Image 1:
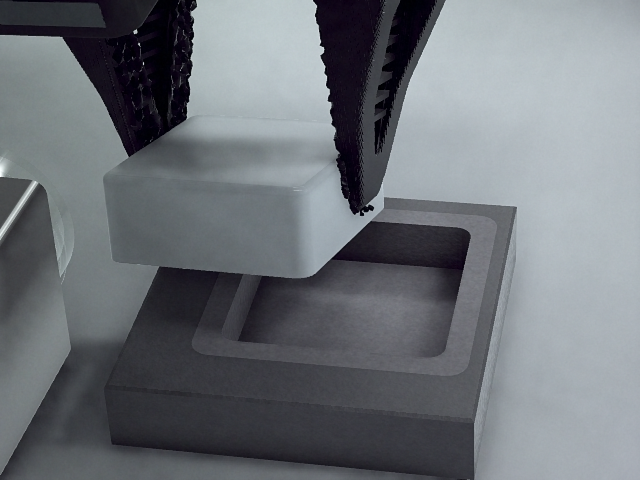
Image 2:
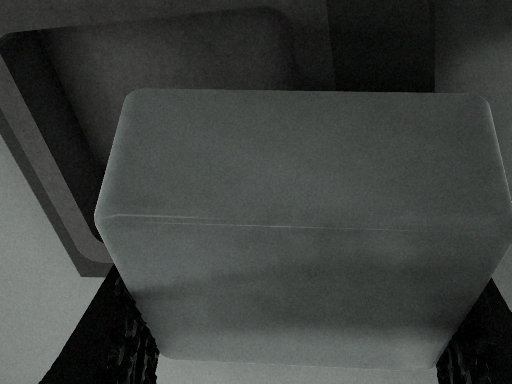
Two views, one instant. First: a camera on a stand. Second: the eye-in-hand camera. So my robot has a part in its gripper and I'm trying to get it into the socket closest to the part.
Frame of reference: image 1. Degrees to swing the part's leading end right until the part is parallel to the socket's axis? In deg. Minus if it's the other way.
-0.6
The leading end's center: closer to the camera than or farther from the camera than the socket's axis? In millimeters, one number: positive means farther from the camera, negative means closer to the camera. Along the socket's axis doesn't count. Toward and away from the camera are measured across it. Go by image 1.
12.5
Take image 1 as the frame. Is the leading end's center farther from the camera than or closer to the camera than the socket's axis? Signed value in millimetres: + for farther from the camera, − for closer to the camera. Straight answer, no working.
12.5
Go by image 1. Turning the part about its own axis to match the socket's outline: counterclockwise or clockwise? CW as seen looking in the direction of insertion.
counterclockwise
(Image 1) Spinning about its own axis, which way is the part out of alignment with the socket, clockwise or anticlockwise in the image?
It's out clockwise.
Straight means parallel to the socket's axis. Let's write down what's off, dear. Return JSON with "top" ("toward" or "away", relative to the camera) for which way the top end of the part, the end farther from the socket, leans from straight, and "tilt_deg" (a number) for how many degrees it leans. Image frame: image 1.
{"top": "away", "tilt_deg": 14.6}
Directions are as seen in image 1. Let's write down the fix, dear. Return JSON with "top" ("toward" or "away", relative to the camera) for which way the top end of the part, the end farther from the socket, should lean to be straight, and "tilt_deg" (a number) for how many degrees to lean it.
{"top": "toward", "tilt_deg": 14.6}
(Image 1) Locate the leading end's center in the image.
(251, 232)
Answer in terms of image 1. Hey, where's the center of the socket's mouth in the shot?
(350, 282)
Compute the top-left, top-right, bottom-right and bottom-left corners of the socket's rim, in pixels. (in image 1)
(267, 213), (472, 228), (443, 359), (217, 339)
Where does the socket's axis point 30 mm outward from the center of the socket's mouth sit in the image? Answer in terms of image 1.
(346, 190)
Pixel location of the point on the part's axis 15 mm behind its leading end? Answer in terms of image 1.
(246, 181)
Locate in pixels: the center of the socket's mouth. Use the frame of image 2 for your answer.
(172, 149)
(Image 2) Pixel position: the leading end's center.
(299, 197)
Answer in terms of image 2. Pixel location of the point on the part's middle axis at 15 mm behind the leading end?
(298, 264)
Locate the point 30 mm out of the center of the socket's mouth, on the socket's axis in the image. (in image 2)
(124, 249)
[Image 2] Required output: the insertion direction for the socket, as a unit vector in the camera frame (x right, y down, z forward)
[0.18, -0.66, 0.73]
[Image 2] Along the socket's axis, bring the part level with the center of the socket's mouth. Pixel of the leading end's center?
(305, 166)
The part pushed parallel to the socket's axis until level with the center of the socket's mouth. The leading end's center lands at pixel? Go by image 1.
(253, 261)
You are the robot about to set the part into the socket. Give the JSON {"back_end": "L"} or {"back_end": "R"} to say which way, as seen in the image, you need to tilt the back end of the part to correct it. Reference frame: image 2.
{"back_end": "L"}
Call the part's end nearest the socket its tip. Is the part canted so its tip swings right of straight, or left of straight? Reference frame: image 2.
Left
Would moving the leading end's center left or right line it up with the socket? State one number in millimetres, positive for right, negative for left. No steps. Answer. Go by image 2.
-28.2
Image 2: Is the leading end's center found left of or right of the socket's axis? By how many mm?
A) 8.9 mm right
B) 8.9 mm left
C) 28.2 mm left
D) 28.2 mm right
D
